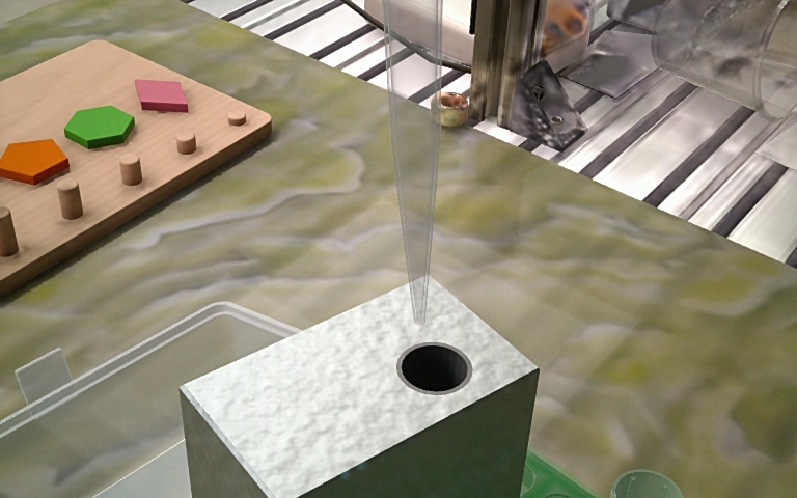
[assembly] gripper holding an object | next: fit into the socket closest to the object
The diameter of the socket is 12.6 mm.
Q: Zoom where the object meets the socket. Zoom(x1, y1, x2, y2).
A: zoom(260, 100, 600, 440)
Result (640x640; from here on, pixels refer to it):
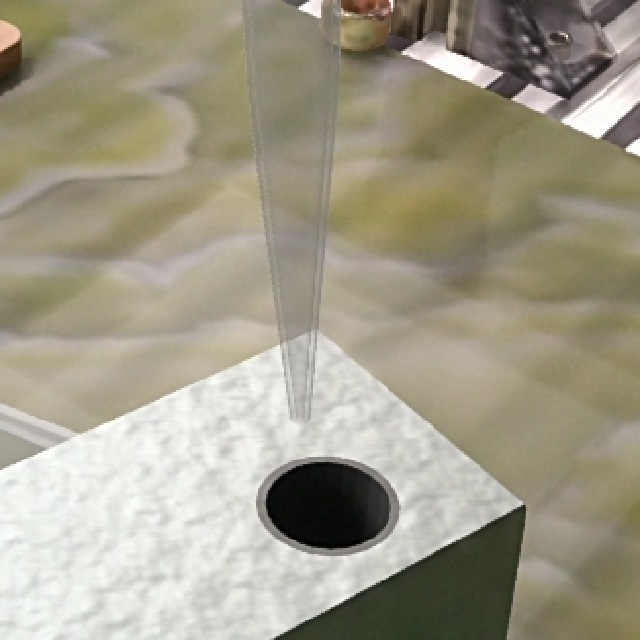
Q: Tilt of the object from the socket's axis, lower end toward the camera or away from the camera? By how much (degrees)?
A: toward, 8°
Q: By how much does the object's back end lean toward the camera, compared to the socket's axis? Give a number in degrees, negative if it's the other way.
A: -8
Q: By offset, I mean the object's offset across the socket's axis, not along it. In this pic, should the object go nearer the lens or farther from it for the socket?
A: Nearer
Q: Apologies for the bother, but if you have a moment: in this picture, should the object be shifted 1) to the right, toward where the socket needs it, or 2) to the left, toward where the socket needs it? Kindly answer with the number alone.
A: 1
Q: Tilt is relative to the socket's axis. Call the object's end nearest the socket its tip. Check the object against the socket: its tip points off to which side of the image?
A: Right
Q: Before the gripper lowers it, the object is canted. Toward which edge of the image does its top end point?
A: Left
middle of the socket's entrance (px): (328, 504)
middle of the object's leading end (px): (300, 418)
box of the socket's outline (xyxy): [265, 461, 391, 549]
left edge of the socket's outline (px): (265, 500)
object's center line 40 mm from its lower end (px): (291, 45)
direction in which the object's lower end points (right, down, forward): [0.03, 0.87, 0.49]
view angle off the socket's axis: 46°
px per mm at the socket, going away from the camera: 6.9
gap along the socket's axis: 9.6 mm
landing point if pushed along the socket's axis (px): (295, 489)
